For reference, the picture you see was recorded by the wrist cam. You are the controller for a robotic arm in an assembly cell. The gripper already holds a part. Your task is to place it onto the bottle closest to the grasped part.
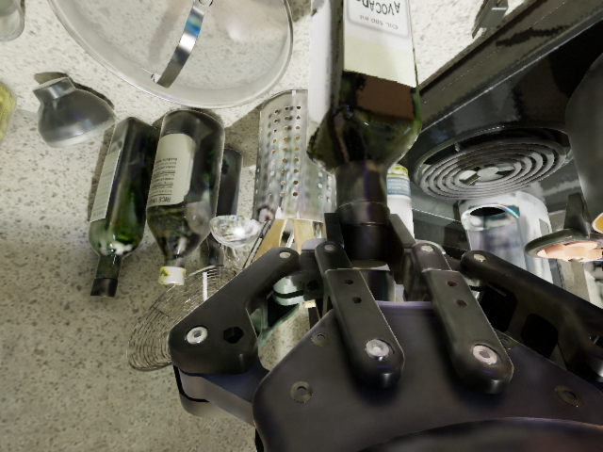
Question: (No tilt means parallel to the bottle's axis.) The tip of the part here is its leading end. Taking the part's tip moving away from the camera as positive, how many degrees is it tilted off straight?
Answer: -4°
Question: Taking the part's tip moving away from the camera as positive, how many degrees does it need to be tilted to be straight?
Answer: 4°
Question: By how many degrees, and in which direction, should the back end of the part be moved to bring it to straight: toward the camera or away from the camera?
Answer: 4°, toward the camera
